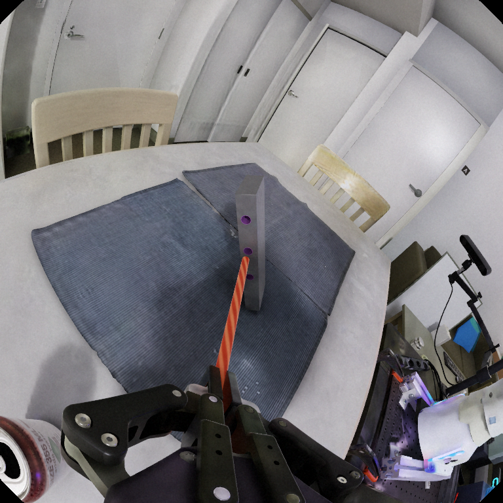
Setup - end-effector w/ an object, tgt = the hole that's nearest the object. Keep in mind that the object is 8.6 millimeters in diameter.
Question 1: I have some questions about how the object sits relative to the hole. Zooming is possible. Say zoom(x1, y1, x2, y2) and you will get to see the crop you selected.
zoom(180, 220, 280, 320)
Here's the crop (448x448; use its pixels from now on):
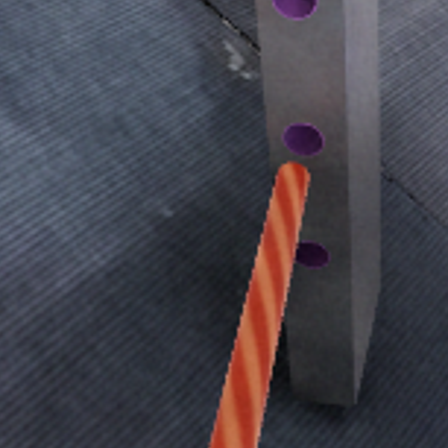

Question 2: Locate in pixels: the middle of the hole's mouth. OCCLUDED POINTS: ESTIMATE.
(303, 139)

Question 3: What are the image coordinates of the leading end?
(293, 175)

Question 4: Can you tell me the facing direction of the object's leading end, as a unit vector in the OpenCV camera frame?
[0.09, -0.46, 0.88]

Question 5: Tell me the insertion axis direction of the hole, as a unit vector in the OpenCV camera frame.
[0.19, -0.62, 0.76]

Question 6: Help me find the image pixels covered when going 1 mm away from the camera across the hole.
2.8

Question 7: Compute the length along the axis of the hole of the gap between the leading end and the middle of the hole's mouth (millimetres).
7.4 mm

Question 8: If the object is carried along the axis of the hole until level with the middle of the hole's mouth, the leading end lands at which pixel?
(299, 158)

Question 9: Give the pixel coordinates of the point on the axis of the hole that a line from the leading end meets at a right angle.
(297, 157)

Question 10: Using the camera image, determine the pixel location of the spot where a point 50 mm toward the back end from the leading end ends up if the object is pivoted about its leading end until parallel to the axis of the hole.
(248, 315)

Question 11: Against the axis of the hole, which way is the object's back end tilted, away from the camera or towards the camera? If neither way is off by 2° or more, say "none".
Towards

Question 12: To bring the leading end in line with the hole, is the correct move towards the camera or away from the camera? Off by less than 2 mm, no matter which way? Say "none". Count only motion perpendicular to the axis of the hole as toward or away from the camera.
Towards

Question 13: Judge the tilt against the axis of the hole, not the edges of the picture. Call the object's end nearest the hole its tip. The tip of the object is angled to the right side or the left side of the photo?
It is angled to the left side.

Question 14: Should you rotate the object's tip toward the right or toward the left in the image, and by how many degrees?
Toward the right, 3°
